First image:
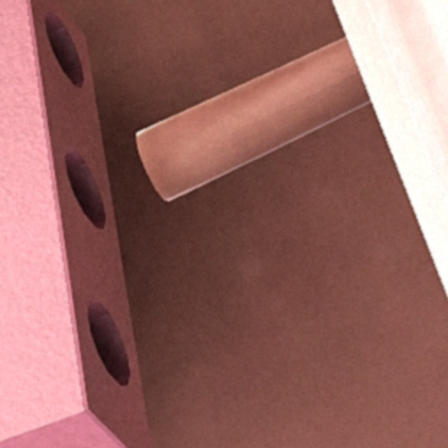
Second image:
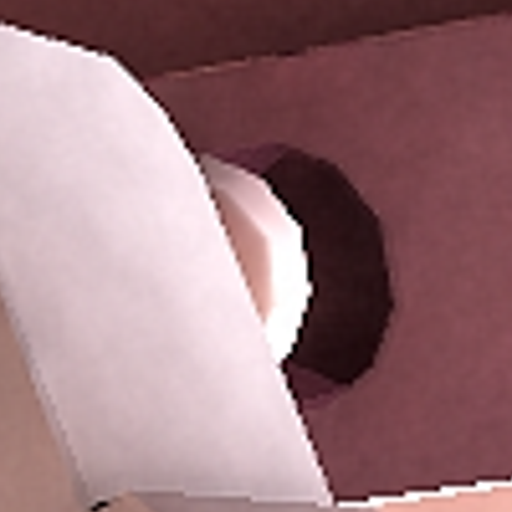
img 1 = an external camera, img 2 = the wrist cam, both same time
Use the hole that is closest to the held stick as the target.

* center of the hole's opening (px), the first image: (85, 188)
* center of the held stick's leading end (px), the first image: (152, 167)
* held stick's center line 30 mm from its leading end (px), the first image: (328, 89)
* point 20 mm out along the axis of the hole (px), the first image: (200, 143)
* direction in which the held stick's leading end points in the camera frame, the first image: [-0.89, 0.38, 0.25]
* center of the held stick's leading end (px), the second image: (198, 277)
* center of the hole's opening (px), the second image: (268, 279)
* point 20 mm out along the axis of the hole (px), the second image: (135, 311)
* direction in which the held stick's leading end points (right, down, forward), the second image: [0.34, -0.04, 0.94]
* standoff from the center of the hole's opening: 11 mm
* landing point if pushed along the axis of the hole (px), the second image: (269, 261)
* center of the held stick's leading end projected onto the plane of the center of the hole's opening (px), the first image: (88, 192)

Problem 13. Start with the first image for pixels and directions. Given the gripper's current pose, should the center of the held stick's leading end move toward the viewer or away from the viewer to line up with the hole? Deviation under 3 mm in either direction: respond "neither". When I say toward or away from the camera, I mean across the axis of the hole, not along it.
neither

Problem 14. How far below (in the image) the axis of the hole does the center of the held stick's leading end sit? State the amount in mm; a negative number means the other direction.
1

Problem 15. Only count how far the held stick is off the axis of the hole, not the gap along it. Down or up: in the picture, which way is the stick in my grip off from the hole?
down

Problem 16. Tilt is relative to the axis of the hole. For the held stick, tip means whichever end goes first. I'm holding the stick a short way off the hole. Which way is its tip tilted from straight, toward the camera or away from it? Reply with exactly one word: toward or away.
toward

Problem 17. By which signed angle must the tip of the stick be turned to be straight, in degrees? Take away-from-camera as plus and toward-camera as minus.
+2°

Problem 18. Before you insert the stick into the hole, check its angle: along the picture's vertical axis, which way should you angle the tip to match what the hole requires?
Up

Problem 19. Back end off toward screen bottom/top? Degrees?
Toward screen top, 2°

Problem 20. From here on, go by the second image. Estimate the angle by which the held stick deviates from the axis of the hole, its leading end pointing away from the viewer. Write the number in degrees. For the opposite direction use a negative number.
-3

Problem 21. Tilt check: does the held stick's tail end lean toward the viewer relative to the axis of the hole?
no

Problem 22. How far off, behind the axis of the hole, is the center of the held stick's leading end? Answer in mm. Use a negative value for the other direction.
0
